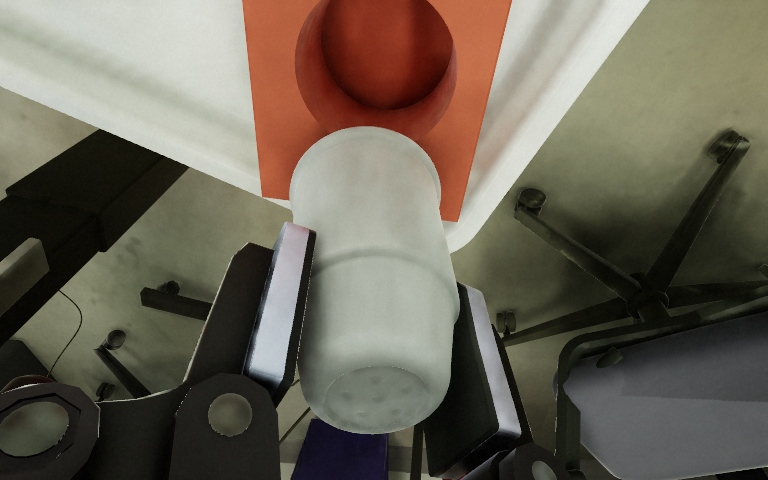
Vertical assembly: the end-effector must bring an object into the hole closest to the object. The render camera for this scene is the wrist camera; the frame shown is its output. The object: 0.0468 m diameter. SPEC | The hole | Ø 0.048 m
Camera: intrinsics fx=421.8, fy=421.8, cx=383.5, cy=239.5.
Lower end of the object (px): (365, 197)
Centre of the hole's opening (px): (375, 74)
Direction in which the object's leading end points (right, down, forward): [-0.06, -0.58, 0.81]
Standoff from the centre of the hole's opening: 14.8 mm
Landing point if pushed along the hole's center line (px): (371, 174)
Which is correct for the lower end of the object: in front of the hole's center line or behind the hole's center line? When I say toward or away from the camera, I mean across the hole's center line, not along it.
Behind
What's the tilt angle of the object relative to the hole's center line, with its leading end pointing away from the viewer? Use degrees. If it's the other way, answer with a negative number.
4
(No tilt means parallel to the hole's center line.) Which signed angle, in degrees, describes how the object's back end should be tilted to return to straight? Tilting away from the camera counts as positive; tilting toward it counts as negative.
+4°
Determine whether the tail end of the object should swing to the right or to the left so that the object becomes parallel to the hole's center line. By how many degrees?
Left, 8°
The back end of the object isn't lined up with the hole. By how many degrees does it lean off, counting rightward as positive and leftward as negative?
+8°
